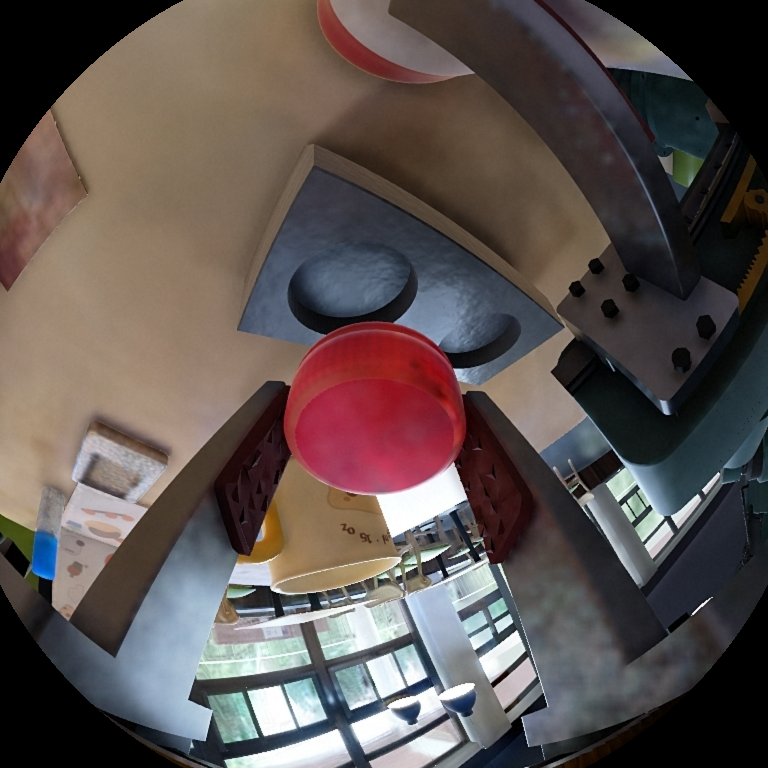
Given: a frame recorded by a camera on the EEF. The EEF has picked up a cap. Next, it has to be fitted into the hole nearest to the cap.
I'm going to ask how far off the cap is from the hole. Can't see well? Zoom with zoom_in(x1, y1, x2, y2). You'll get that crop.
zoom_in(120, 160, 490, 530)
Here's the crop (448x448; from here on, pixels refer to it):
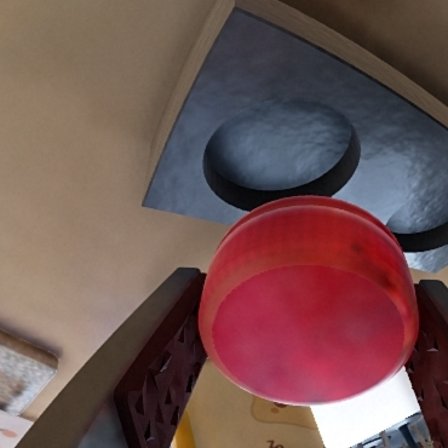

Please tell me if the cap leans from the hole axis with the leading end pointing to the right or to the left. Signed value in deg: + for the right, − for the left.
7

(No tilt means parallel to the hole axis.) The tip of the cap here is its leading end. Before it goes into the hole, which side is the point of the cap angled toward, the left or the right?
It's angled toward the right.

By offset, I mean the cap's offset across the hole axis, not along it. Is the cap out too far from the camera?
No

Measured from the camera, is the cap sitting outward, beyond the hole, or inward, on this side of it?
Inward

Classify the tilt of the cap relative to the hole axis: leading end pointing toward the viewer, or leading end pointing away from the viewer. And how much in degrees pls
away, 28 degrees

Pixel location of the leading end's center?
(309, 286)

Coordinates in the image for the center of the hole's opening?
(283, 164)

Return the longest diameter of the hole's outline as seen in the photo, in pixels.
160 px

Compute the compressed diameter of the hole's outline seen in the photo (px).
114 px

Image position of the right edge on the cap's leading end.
(407, 275)

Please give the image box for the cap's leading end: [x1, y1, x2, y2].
[212, 194, 407, 354]

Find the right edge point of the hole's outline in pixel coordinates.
(360, 151)

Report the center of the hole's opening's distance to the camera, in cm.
10.0 cm

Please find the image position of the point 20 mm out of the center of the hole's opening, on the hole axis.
(293, 221)

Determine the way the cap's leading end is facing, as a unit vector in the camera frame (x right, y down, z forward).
[-0.01, -0.56, 0.83]

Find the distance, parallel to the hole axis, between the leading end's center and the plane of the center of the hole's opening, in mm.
38.9 mm

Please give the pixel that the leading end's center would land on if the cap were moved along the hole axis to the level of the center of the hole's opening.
(285, 158)

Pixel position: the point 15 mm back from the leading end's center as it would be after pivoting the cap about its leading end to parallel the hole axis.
(322, 355)
